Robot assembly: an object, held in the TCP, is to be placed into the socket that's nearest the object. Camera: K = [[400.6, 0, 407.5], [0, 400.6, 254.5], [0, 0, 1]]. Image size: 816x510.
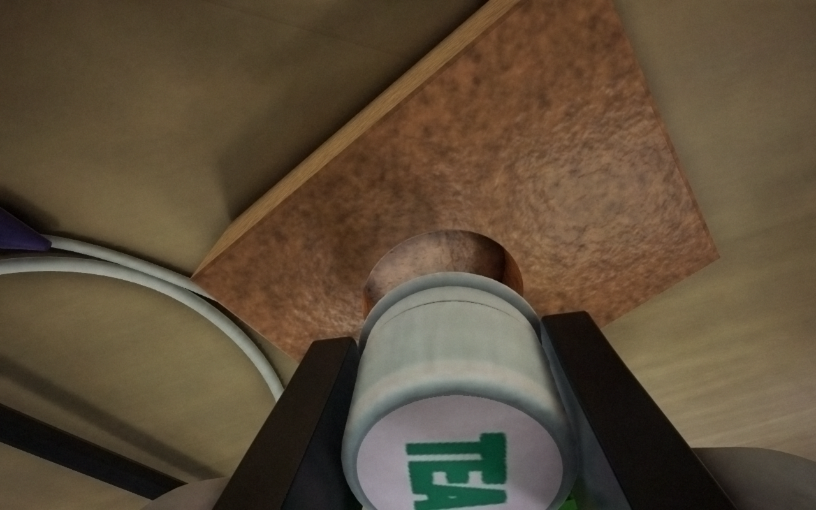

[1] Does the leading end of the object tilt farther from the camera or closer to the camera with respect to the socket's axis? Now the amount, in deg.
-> farther, 7.1 degrees
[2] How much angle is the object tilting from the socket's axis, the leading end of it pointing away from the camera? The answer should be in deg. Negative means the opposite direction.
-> +7.1
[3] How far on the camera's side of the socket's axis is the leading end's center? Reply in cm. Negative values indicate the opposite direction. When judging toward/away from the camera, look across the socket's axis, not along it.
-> +0.61
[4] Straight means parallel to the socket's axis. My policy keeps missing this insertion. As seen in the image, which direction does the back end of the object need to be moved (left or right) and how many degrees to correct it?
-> Right, 7.0 degrees
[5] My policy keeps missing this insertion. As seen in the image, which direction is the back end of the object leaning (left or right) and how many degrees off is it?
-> Left, 7.0 degrees
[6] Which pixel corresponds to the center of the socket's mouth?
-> (443, 303)
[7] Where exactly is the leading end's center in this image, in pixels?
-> (451, 354)
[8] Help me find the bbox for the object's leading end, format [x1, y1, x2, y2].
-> [359, 271, 546, 424]
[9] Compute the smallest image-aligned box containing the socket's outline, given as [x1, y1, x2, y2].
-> [361, 229, 523, 364]
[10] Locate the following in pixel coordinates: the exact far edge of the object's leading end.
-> (469, 423)
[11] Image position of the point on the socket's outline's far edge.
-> (459, 361)
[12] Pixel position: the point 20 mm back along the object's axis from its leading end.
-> (456, 449)
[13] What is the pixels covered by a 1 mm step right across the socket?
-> 4.3
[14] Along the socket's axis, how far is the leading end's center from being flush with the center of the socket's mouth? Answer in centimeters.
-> 2.33 cm
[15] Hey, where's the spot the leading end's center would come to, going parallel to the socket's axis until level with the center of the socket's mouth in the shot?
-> (432, 284)
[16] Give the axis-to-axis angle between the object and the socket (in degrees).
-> 9.9 degrees
